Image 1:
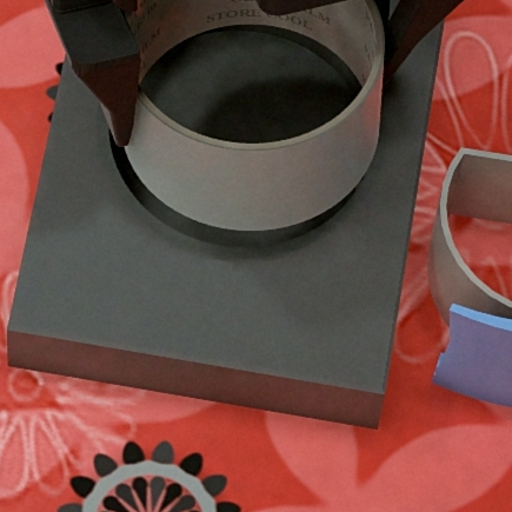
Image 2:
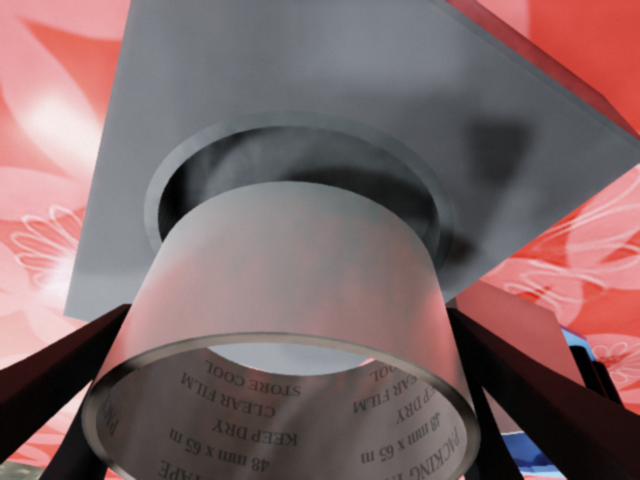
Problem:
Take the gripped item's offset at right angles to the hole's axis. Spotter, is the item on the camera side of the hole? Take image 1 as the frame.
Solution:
Yes
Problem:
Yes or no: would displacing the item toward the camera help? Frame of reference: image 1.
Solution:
No
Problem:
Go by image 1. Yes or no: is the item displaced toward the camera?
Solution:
Yes
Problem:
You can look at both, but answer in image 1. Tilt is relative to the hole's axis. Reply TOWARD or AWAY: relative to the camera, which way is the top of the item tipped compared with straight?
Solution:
AWAY
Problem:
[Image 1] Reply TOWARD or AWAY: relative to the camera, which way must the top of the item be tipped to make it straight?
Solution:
TOWARD
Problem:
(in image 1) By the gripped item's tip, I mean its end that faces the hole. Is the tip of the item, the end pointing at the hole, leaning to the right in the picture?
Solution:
Yes
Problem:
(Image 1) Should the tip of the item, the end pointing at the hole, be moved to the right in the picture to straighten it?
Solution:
No
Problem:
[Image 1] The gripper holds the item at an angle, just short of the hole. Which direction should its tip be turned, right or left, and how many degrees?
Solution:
Left, 2.9 degrees
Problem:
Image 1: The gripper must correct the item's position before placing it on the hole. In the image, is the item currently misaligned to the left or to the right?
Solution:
To the right
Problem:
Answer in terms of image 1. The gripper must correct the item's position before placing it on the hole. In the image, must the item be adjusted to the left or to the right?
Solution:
To the left
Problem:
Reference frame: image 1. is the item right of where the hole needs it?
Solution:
yes
